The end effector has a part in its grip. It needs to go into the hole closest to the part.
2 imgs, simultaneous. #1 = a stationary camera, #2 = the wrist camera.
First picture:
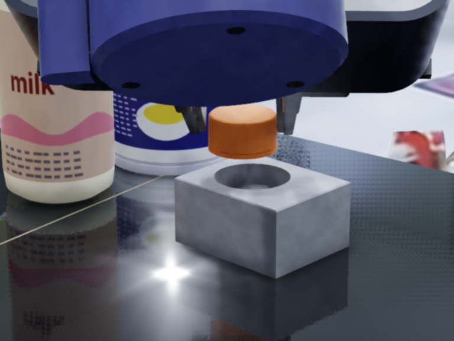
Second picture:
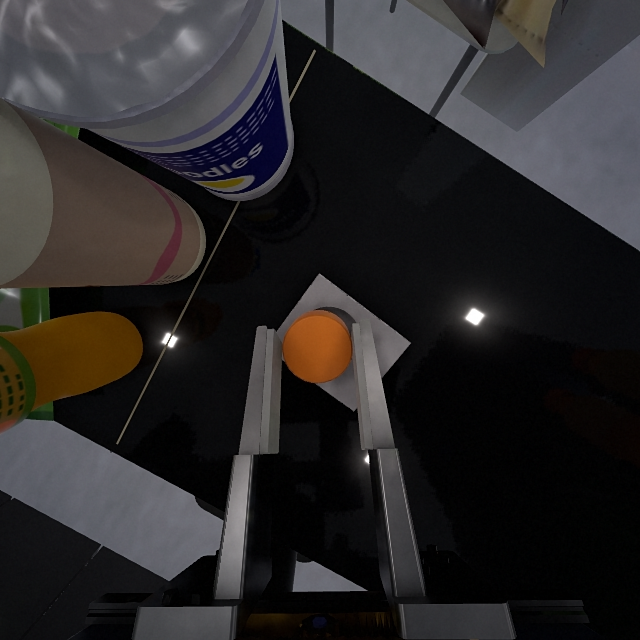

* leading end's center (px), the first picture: (242, 149)
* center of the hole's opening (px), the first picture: (252, 176)
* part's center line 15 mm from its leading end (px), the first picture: (242, 118)
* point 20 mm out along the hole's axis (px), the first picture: (252, 135)
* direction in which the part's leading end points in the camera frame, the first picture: [0.00, 0.94, 0.33]
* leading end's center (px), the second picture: (318, 341)
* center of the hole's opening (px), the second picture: (328, 338)
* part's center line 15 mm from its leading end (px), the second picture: (317, 348)
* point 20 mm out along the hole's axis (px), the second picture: (327, 347)
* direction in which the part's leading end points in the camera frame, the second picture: [0.04, -0.15, 0.99]
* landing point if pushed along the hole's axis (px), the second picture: (319, 335)
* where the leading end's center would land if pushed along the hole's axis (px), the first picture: (242, 174)
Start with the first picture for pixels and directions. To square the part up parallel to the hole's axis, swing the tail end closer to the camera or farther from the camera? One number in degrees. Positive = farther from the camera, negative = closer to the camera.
0
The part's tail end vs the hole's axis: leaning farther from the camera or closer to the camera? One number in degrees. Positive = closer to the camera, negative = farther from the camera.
0
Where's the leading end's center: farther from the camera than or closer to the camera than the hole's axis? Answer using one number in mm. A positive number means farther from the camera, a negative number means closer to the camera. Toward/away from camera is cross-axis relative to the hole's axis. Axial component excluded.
2.0
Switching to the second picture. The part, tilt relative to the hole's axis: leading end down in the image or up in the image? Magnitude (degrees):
0°
